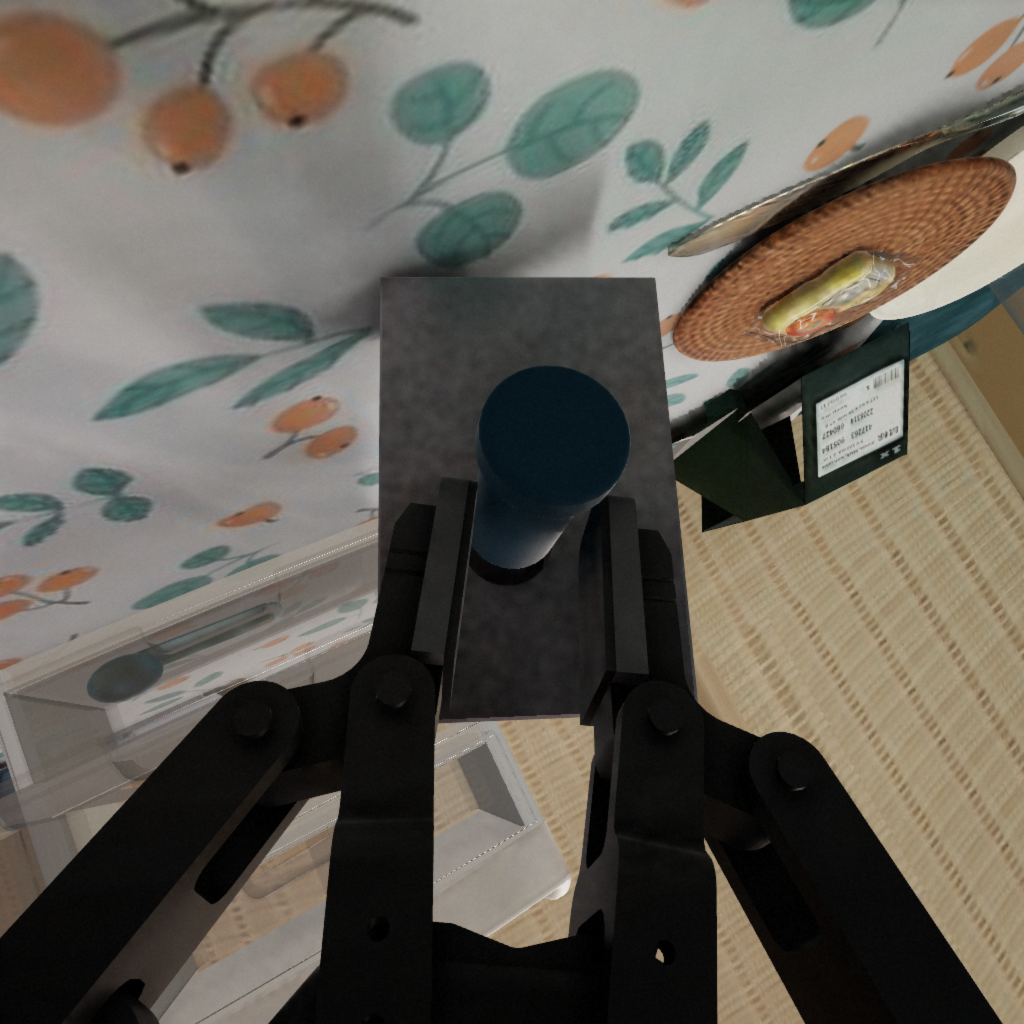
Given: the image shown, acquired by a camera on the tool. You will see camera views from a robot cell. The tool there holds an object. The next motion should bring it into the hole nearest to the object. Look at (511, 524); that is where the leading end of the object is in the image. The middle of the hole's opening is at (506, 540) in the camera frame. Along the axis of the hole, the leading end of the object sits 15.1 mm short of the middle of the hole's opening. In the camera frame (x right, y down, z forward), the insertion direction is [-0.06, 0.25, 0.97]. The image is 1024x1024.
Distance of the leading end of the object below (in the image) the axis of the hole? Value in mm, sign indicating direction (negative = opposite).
-0.3

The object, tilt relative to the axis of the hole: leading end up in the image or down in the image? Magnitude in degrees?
Down, 6°

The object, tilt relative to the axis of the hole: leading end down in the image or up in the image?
Down

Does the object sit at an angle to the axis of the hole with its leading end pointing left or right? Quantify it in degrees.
Left, 6°

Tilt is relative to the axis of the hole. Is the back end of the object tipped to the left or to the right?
right
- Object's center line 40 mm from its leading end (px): (547, 450)
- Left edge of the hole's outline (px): (461, 539)
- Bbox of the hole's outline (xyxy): [461, 496, 552, 585]
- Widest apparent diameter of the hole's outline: 91 px
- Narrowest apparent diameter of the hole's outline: 88 px
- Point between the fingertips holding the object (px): (530, 543)
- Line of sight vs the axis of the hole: 13°
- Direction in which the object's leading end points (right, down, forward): [-0.17, 0.35, 0.92]
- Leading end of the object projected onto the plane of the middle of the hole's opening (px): (507, 538)
